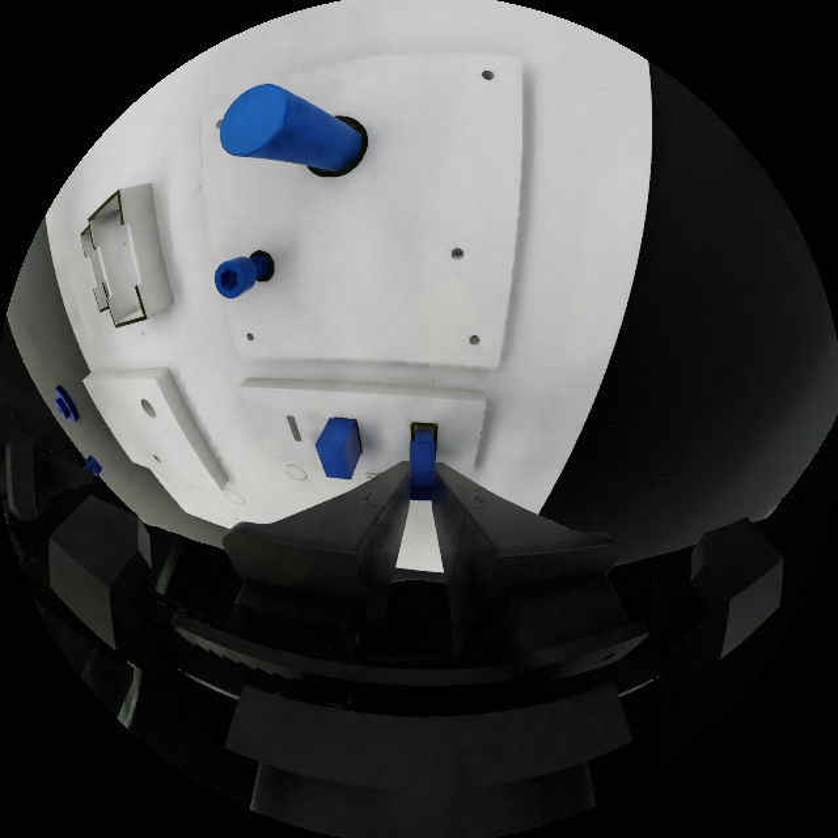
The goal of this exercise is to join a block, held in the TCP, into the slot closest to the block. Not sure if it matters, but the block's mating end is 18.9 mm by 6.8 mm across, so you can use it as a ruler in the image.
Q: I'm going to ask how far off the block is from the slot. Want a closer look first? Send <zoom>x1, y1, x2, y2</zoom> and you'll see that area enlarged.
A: <zoom>350, 390, 490, 530</zoom>
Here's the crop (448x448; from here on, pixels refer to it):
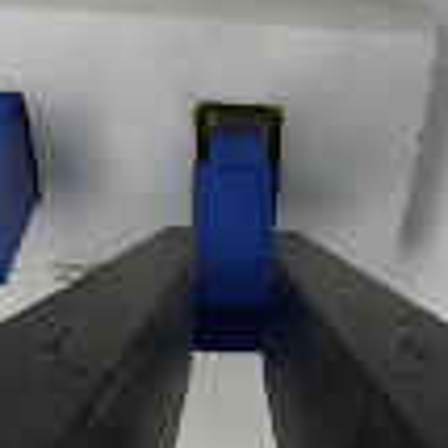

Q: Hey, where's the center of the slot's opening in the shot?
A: (237, 168)

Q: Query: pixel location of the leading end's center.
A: (233, 179)

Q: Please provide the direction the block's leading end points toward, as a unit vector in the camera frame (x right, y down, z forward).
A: [0.02, -0.61, 0.79]

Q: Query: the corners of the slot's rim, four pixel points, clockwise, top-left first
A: (207, 110), (270, 116), (265, 220), (207, 215)

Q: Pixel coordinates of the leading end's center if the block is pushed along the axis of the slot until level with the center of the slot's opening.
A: (234, 167)

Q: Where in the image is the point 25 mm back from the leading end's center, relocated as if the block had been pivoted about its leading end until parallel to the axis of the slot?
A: (210, 325)

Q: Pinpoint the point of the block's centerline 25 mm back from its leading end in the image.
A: (229, 320)

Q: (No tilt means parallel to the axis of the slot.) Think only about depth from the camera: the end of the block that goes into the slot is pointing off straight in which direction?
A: Away from the camera

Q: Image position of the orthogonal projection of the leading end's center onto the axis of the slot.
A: (235, 180)

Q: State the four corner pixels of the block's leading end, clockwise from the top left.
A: (209, 126), (259, 128), (254, 226), (208, 225)

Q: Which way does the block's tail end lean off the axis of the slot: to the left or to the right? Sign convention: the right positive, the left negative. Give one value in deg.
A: +5
